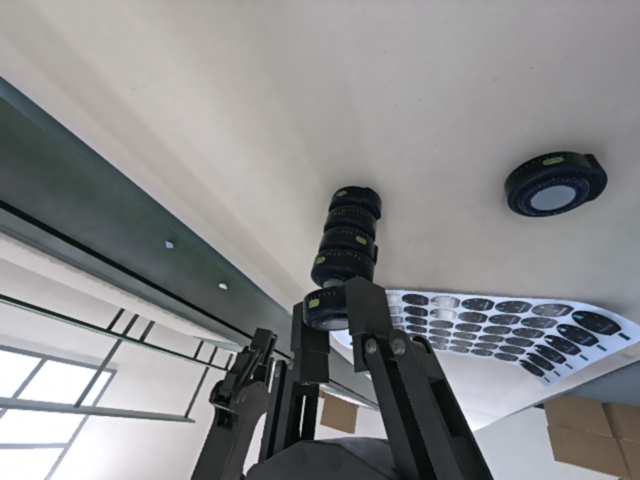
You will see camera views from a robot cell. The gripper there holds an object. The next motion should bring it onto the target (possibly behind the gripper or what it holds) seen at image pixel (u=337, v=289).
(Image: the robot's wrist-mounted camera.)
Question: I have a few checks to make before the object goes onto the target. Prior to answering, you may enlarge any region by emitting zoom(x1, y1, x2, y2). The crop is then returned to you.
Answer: zoom(280, 240, 380, 340)
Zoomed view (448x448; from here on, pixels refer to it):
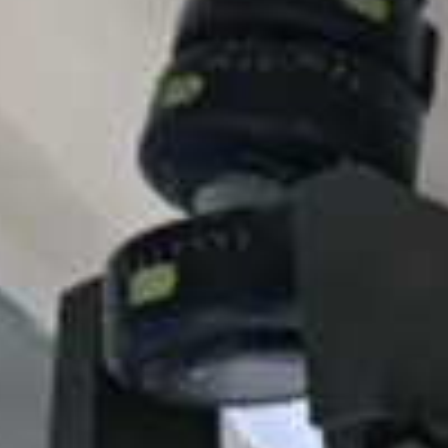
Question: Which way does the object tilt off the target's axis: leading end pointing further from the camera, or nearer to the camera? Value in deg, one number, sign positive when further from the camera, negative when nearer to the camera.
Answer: 0
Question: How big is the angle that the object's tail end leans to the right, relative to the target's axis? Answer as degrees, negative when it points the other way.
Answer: 16
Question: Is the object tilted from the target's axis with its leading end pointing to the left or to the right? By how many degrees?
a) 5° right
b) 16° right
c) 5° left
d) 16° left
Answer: d
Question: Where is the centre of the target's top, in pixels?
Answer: [258, 220]
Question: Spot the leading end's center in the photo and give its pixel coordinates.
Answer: [251, 259]
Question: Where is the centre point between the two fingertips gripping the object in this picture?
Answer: [253, 284]
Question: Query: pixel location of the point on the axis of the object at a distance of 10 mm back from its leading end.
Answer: [261, 357]
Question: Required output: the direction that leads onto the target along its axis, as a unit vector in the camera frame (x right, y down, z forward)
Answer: [0.23, -0.80, 0.55]
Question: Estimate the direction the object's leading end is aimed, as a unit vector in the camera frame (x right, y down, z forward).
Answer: [-0.05, -0.83, 0.56]
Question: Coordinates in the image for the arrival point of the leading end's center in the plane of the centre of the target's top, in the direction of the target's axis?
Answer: [260, 214]
